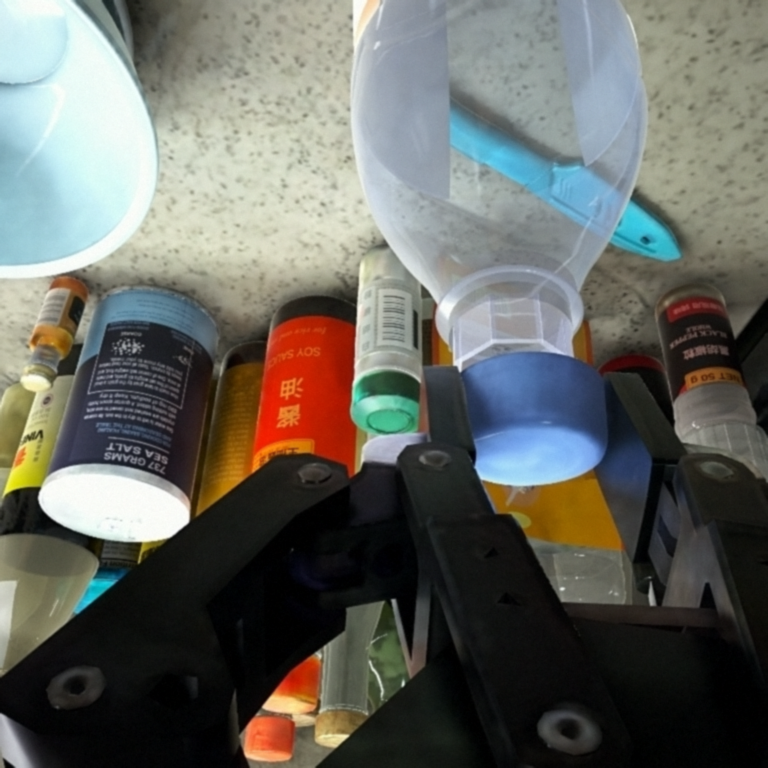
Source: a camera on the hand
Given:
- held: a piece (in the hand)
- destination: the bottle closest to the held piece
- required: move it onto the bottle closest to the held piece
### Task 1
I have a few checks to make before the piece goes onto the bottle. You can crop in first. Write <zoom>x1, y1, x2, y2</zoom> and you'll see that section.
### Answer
<zoom>420, 270, 650, 500</zoom>
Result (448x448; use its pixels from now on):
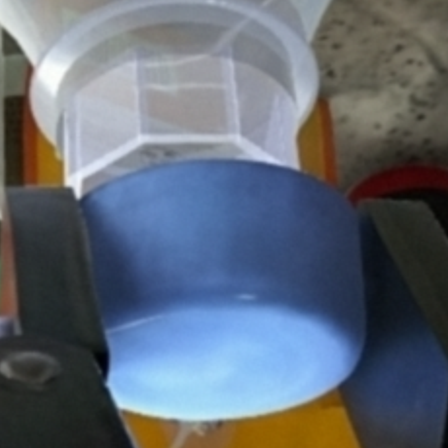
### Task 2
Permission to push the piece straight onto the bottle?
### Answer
No. Swing the piece's tail end 5.4° toward the viewer, pivoting on its leading end. Shift the piece 2.3 mm to the left and 2.0 mm away from the viewer. Then guide it straight on.
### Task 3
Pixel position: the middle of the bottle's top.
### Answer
[180, 204]
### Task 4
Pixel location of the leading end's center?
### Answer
[204, 236]
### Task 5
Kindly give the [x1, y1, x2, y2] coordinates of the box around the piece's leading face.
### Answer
[55, 157, 358, 304]
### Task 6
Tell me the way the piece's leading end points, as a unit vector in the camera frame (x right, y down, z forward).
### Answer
[0.03, -0.87, 0.50]
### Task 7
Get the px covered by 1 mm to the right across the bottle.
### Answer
9.2
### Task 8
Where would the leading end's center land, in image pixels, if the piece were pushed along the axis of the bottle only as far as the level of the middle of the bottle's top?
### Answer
[200, 192]
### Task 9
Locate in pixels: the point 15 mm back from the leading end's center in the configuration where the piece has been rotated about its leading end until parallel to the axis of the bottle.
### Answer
[214, 357]
